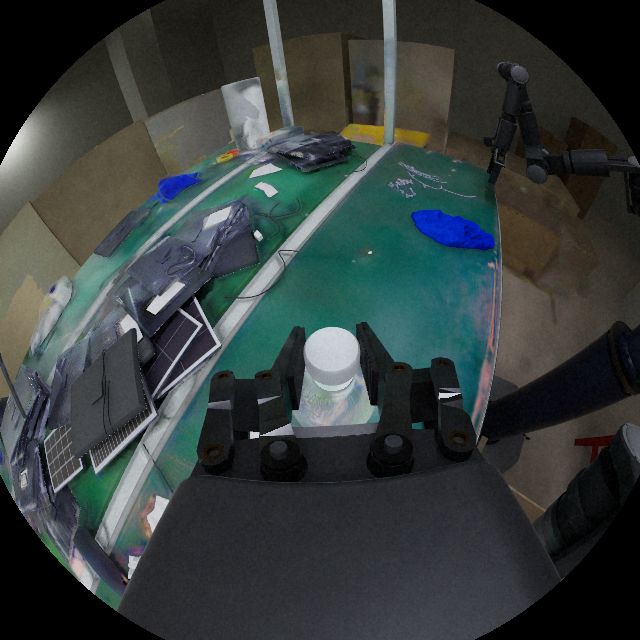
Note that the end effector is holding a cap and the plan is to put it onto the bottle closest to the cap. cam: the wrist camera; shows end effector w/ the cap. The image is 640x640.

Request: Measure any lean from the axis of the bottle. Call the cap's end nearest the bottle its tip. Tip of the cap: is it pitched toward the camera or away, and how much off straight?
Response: Toward, 9°
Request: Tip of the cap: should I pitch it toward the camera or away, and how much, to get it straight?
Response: Away, 9°
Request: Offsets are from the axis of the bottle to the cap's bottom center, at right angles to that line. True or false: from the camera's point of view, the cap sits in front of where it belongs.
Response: False
